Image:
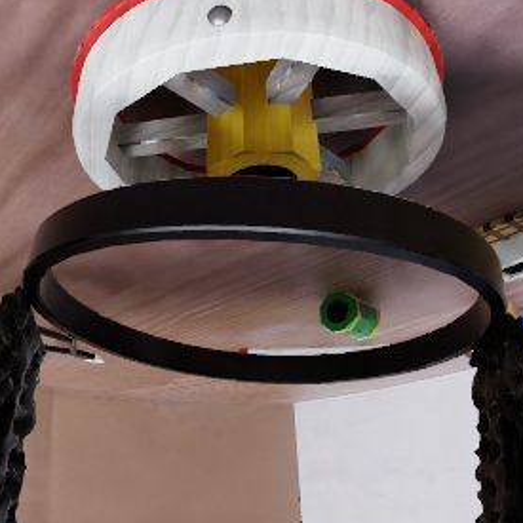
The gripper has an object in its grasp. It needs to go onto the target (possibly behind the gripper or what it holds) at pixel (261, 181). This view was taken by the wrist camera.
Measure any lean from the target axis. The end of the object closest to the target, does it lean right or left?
It leans right.
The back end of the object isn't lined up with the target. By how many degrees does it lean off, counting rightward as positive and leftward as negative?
-6°
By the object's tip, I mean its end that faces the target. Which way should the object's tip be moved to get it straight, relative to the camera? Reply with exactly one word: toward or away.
toward
